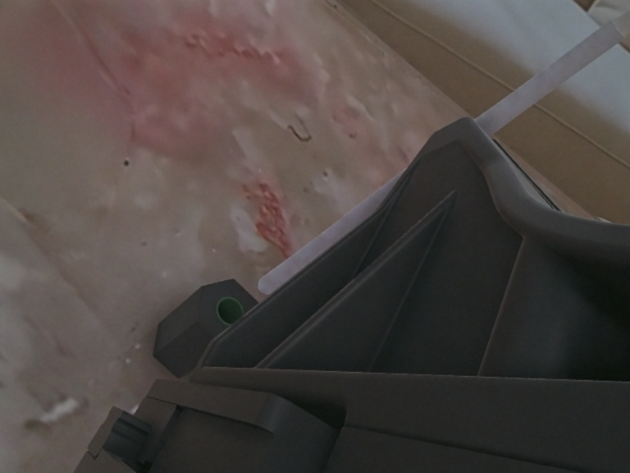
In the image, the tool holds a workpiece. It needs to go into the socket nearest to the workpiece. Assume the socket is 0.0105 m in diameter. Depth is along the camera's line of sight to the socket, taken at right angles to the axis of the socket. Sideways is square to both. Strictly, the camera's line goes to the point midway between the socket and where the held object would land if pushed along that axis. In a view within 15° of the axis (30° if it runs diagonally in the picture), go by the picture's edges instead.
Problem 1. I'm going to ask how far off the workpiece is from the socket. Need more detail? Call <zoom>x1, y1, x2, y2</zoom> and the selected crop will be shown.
<zoom>180, 160, 360, 340</zoom>
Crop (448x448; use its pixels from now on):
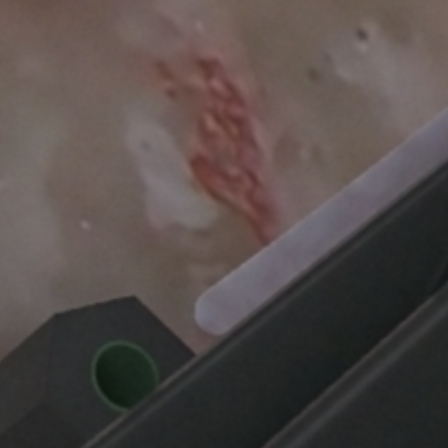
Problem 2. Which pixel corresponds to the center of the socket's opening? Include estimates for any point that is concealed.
(125, 376)
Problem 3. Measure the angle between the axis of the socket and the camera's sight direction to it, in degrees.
35
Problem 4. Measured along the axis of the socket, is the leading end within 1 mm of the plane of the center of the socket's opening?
No
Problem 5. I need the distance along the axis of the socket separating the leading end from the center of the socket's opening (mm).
31
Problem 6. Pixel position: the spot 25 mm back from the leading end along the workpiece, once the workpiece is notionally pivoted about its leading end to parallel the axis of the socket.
(307, 245)
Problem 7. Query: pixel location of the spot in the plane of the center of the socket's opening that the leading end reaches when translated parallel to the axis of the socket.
(103, 395)
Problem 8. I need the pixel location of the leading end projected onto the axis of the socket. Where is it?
(228, 300)
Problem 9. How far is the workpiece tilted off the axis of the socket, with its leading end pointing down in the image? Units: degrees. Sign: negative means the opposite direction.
0
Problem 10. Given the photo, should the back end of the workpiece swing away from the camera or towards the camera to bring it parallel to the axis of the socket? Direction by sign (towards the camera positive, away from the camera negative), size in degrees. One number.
1
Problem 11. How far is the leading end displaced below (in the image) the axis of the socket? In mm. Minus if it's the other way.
0
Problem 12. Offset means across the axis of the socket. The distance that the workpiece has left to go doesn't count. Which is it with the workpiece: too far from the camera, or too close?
Too close to the camera, 5 mm.
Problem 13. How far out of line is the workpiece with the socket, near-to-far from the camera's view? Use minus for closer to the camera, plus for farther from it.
-5 mm
